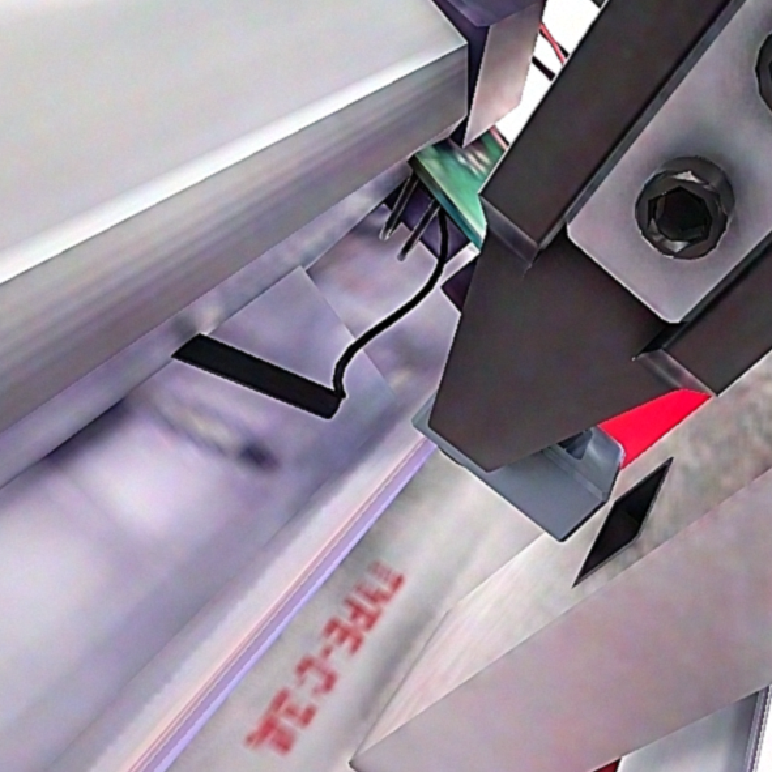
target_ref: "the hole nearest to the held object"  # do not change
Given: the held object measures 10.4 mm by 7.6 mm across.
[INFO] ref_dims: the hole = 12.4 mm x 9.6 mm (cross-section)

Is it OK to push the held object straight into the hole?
No. Turn the held object 9 degrees clockwise, as seen from its tail end. Then push it straight in.
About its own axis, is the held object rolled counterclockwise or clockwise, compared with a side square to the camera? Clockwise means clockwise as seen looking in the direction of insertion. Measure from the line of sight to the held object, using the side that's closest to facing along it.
clockwise
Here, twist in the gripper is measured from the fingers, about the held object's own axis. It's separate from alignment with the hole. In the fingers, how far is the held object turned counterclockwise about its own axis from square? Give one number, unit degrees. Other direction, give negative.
+11
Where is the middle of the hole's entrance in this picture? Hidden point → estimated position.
(625, 519)
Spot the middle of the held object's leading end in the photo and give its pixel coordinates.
(597, 495)
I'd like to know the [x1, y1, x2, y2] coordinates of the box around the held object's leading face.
[563, 449, 629, 545]
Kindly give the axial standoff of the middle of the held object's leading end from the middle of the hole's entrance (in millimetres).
4
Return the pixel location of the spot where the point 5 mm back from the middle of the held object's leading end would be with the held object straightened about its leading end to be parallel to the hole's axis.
(561, 464)
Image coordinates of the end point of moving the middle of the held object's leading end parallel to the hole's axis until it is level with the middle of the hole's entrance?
(624, 518)
